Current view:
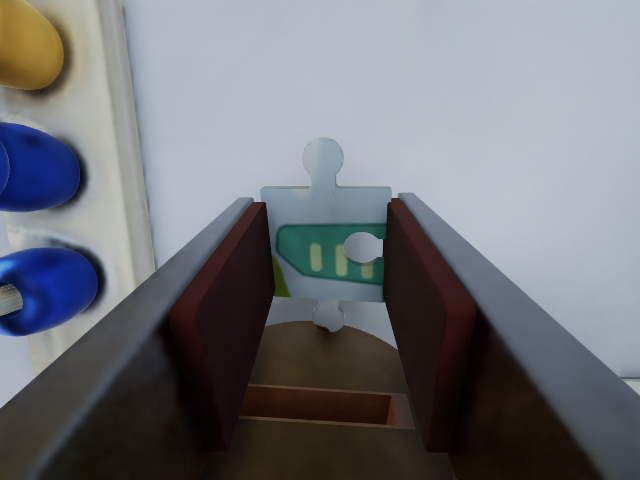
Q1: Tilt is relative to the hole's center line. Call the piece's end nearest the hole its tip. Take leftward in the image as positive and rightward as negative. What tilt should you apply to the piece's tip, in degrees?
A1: 5°
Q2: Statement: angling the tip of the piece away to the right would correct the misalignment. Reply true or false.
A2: false
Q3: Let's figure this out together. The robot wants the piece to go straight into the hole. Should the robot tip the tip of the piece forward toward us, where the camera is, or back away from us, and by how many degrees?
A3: Forward toward us, 2 degrees.
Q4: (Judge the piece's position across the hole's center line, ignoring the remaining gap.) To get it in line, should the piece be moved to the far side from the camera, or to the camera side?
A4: To the camera side, 23 mm.
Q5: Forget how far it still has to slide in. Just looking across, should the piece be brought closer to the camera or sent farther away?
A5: closer
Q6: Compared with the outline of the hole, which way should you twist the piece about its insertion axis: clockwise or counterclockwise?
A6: Twist it counterclockwise.
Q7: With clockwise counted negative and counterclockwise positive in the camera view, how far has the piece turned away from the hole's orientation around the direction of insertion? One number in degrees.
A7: -7°
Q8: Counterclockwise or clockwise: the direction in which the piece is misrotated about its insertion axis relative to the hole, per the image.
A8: clockwise
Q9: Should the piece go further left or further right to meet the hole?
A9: left
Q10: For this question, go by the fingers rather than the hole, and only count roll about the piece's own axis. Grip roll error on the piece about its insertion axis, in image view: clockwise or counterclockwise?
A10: clockwise
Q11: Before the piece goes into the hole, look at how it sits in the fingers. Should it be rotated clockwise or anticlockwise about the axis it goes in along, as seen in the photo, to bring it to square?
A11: It should be rotated anticlockwise.
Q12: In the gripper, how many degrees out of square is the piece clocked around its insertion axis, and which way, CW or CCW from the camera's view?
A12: 7° CW
